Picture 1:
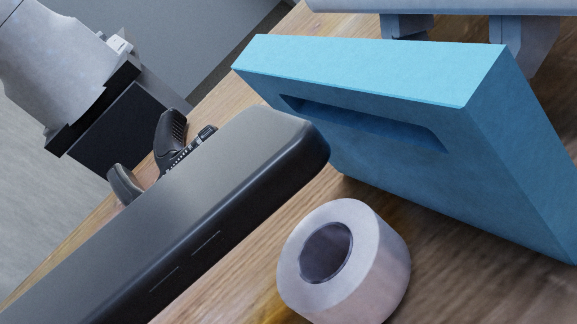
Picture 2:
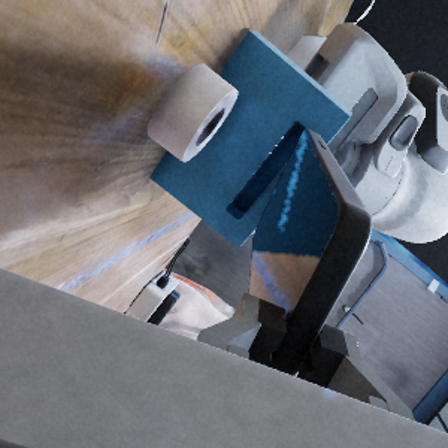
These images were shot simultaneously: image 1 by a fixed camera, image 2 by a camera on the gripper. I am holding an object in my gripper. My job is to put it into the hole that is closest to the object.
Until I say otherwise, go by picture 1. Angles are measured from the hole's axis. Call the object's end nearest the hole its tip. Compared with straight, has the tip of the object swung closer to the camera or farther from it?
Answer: closer
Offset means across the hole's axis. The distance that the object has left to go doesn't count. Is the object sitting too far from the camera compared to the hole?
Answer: No
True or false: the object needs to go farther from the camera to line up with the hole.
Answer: True
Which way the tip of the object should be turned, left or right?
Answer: It should be turned to the left.
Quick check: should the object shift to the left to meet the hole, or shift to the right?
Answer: It should shift to the right.
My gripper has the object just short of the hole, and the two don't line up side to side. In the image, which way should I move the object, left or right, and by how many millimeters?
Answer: Right, 16.3 mm
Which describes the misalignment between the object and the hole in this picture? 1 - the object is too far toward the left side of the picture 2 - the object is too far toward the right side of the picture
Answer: 1
